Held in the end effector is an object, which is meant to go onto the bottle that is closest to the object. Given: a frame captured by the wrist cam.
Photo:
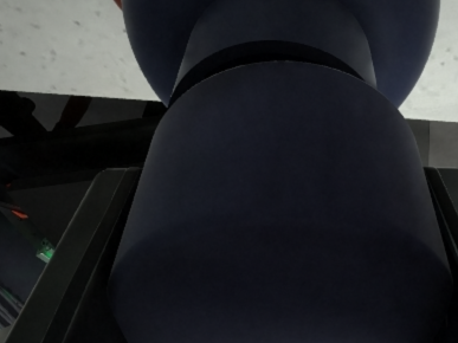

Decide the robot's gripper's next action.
Move the object 1.9 mm left and 1.6 mm closer to the camera. Then push it straight on.
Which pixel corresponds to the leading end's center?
(285, 176)
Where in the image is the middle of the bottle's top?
(275, 142)
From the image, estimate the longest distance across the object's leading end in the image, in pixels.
267 px
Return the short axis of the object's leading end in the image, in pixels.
199 px
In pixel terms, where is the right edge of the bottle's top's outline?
(383, 147)
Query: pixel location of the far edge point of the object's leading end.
(281, 256)
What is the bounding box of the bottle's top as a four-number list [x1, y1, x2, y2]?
[165, 40, 384, 215]
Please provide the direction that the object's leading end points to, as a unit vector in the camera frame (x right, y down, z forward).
[-0.02, -0.74, 0.67]
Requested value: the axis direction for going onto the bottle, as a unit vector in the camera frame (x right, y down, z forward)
[-0.01, -0.73, 0.68]
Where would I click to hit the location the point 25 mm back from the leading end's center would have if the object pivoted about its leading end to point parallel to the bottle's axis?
(281, 310)
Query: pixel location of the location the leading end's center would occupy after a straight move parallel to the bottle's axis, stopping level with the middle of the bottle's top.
(286, 150)
